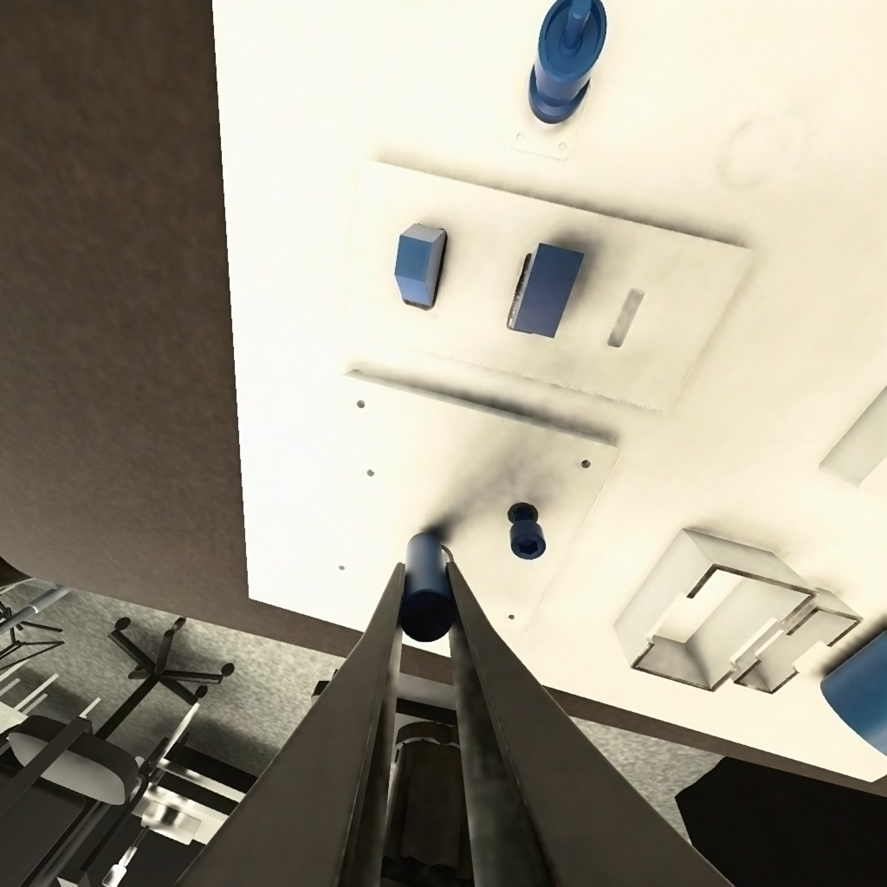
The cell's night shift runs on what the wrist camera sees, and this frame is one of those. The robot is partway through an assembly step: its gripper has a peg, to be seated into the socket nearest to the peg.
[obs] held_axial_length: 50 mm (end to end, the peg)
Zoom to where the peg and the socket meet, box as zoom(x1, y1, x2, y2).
zoom(310, 430, 550, 670)
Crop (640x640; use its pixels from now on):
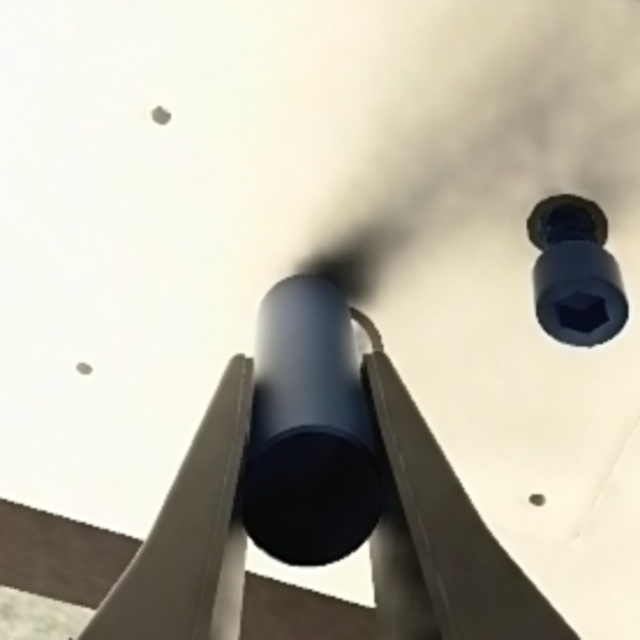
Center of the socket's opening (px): [325, 346]
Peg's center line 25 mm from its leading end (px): [306, 388]
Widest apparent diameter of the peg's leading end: 95 px
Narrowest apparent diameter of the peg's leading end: 91 px
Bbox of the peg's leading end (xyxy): [256, 273, 349, 365]
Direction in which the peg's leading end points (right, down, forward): [-0.08, -0.04, 1.00]
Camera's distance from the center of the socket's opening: 15.6 cm
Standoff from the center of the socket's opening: 5.0 mm
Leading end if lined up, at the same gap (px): [320, 367]
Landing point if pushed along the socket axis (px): [309, 299]
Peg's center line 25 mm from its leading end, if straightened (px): [268, 444]
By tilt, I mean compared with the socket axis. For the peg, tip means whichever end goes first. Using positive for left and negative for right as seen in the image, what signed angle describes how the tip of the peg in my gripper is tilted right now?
8°
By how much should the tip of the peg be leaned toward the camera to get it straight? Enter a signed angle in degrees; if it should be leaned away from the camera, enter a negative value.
23°
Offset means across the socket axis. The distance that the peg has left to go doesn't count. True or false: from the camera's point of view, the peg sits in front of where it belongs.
True
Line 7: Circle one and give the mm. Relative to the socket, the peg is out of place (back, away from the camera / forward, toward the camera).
Forward, toward the camera, 9.6 mm
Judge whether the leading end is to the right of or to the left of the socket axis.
Left
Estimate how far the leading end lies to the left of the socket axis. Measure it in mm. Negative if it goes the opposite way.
4.8
